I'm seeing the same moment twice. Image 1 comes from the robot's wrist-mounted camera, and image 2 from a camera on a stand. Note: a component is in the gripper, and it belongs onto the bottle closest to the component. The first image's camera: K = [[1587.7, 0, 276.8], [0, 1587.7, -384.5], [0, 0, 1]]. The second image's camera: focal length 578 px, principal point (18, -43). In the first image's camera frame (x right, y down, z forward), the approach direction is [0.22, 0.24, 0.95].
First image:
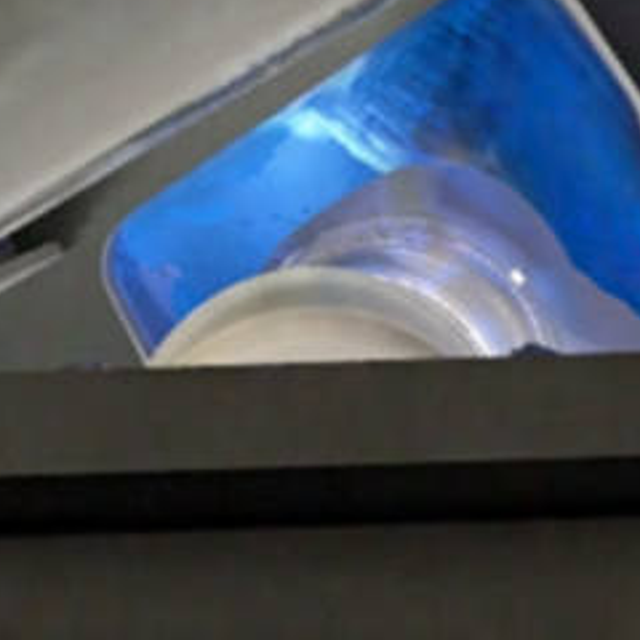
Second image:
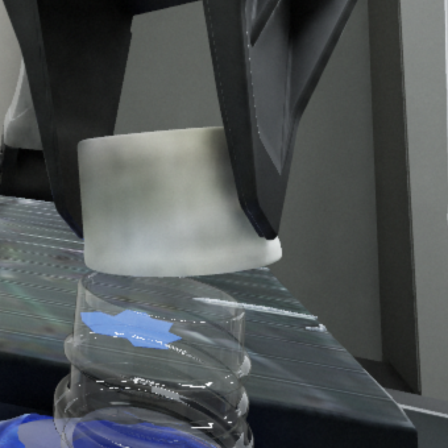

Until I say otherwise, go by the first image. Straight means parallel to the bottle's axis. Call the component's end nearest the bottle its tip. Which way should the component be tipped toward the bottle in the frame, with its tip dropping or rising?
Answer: rising
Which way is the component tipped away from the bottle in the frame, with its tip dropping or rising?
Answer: dropping
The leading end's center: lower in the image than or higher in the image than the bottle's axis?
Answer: lower
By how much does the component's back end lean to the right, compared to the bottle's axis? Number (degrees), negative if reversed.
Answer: 12
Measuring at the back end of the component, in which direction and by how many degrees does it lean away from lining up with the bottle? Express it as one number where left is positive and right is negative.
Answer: -12°
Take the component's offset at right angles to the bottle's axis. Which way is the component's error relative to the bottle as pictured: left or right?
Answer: Left
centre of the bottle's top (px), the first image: (357, 438)
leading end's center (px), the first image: (316, 486)
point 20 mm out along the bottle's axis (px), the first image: (320, 494)
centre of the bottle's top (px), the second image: (159, 290)
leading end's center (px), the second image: (180, 258)
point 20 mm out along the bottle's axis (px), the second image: (163, 189)
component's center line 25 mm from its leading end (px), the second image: (161, 136)
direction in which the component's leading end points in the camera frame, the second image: [0.08, 0.94, -0.34]
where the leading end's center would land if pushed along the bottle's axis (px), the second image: (179, 292)
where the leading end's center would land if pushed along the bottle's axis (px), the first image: (329, 468)
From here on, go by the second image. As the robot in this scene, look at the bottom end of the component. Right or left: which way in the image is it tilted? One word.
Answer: right
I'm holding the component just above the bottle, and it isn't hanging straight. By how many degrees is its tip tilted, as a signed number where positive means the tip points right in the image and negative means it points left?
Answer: 11°
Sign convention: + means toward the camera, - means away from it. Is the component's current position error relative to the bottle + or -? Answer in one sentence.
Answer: The error is -.
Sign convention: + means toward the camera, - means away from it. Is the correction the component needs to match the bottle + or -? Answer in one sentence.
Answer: The correction is +.
